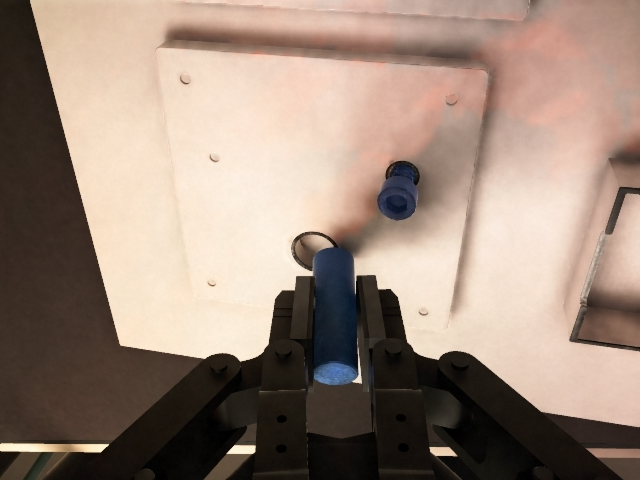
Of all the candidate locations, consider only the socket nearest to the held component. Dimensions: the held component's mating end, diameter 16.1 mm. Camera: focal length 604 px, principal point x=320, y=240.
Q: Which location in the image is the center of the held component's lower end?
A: x=333, y=260
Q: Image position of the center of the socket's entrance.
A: x=315, y=252
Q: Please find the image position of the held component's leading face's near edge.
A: x=339, y=246
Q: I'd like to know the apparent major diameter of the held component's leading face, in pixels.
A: 41
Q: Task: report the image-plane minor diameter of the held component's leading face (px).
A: 26
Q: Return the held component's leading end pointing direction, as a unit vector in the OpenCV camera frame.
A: [0.01, -0.74, 0.67]
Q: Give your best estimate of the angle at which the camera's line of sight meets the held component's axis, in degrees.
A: 50
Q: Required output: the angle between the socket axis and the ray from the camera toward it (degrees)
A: 38
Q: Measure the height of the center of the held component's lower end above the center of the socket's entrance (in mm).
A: 5.7
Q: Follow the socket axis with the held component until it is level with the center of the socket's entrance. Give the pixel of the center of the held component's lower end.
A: x=336, y=251
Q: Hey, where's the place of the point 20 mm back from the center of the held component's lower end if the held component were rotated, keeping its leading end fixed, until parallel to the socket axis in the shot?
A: x=323, y=292
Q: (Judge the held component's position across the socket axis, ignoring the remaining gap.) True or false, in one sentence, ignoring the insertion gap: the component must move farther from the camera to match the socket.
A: True, it must move farther from the camera.
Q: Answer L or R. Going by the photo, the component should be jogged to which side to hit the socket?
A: L
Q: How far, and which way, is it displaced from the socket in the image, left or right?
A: 7.7 mm right
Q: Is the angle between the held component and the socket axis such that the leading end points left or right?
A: Left
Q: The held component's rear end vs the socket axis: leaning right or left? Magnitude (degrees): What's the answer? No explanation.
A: 14° right
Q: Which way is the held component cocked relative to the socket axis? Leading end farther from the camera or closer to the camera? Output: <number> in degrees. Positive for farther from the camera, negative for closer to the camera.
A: -10
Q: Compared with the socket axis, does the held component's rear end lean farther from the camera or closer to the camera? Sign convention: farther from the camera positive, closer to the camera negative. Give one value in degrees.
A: +10
